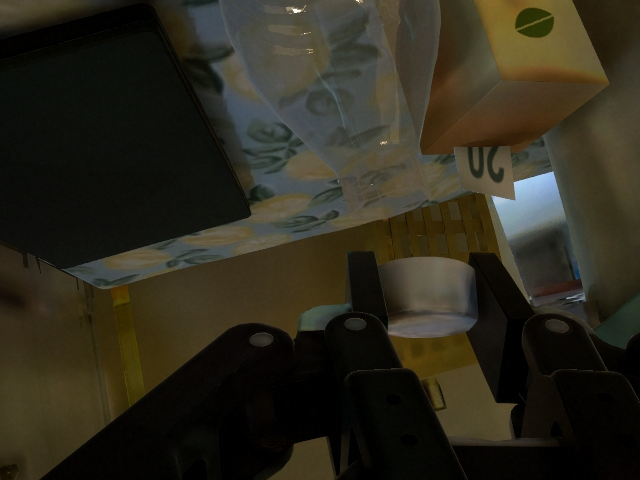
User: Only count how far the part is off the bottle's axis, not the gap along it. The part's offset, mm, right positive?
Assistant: 2.5 mm

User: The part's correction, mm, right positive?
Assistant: -2.5 mm

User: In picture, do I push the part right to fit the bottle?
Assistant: No

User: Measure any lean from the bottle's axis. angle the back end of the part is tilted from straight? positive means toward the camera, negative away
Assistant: +8°

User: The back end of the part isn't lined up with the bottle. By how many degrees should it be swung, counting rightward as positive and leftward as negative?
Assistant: +13°

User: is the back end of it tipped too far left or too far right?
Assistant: left
